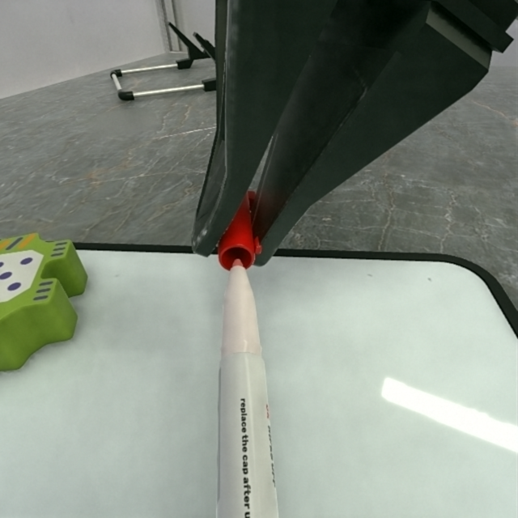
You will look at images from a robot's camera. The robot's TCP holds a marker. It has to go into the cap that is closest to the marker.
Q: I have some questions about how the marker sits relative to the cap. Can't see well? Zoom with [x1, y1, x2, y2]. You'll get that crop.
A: [190, 220, 310, 340]
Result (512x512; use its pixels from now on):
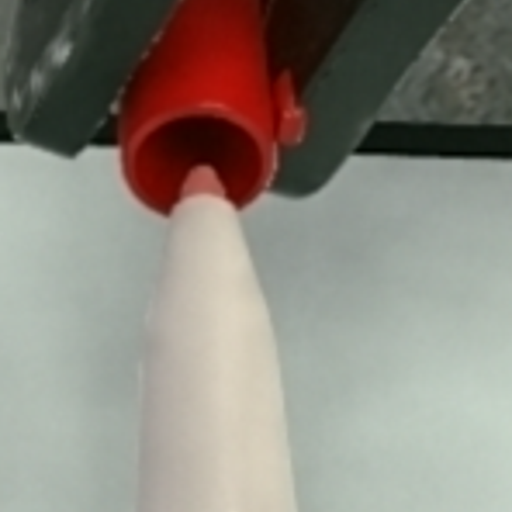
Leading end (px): (202, 171)
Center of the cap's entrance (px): (198, 165)
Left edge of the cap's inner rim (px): (132, 169)
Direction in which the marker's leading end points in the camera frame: [-0.07, -0.69, 0.72]
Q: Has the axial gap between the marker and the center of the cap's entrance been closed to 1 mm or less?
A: Yes
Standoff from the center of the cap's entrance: 0 mm
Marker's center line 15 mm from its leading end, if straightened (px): (212, 333)
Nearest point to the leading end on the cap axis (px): (198, 169)
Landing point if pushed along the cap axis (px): (202, 167)
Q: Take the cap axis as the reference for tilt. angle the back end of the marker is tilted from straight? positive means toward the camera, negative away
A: -4°
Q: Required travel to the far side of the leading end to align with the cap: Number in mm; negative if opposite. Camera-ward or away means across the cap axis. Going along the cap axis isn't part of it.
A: 0
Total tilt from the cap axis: 4°
